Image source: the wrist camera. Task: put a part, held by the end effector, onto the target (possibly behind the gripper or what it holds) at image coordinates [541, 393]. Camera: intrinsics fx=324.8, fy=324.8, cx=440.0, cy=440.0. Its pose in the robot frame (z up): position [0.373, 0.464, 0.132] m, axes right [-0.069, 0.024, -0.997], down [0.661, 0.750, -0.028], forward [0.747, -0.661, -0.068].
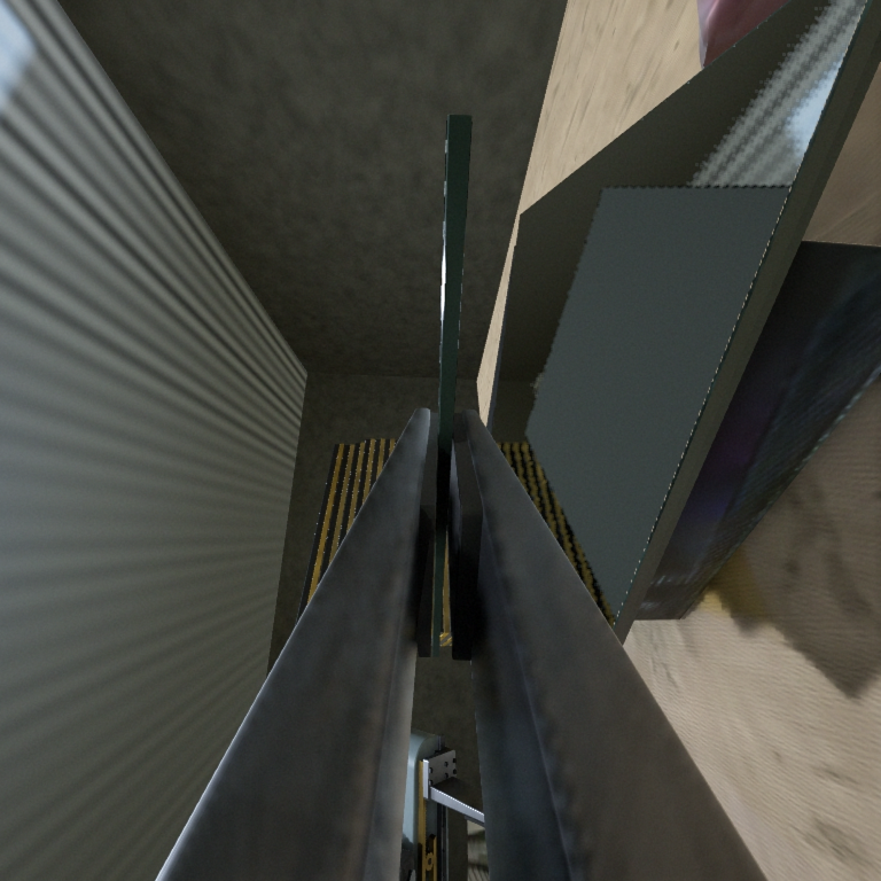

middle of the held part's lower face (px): (446,391)
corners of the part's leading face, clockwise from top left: (473,114), (439,657), (442,430), (451,173)
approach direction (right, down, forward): [1.00, 0.03, 0.07]
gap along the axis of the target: 40.8 mm
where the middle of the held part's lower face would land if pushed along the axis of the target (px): (532,394)

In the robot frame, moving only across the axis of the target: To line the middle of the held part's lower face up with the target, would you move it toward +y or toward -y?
+y

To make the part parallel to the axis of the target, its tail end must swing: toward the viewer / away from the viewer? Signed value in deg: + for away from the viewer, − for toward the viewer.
-3

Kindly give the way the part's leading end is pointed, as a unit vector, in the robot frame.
[-0.05, 0.04, -1.00]

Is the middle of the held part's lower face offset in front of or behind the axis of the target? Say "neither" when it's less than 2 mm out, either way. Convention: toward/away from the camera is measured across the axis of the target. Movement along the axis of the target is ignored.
behind

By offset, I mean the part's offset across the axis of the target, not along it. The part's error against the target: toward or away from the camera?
Away

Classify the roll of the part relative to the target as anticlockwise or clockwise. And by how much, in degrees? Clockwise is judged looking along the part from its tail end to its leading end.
13° clockwise

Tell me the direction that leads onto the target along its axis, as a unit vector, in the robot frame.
[0.00, 0.00, -1.00]

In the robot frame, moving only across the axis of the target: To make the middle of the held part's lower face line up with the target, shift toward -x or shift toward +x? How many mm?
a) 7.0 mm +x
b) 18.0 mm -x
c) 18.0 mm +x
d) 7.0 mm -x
d

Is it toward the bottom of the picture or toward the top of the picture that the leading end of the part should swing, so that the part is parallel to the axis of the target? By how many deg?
0°

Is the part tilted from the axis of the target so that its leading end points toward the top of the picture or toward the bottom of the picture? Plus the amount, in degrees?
0°
